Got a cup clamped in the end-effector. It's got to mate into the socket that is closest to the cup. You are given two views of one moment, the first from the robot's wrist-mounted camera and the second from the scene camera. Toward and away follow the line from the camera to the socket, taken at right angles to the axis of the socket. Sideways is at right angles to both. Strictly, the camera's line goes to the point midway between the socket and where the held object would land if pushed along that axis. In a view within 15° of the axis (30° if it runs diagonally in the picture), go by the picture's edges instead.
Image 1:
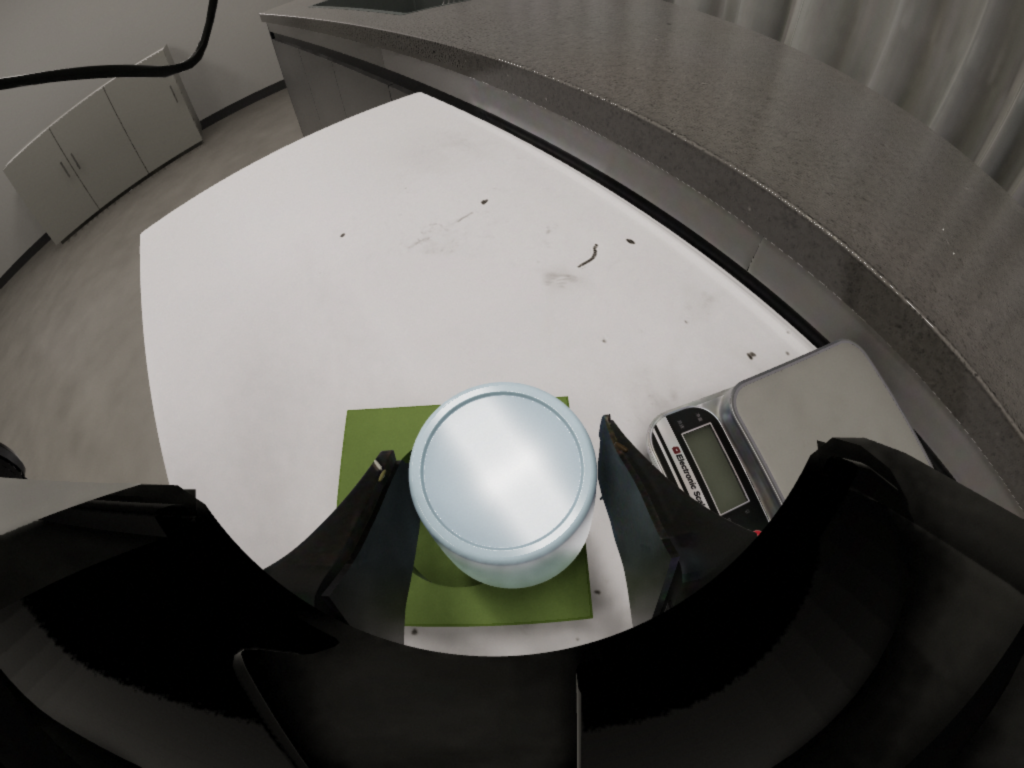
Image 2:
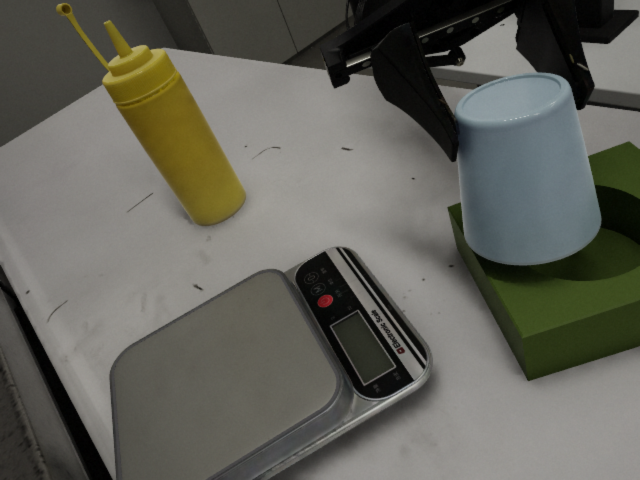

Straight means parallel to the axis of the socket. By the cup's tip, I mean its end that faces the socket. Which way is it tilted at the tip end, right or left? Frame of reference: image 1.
right
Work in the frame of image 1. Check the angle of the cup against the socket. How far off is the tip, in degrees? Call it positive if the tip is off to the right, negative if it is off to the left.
+2°
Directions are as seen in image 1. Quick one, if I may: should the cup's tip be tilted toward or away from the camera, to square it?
Toward
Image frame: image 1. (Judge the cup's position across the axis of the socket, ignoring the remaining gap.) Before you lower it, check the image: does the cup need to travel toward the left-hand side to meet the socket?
Yes
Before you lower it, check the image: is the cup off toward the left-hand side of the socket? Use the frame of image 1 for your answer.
No
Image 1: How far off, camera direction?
13.2 mm too close to the camera.
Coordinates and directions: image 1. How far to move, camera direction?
13.2 mm away from the camera.
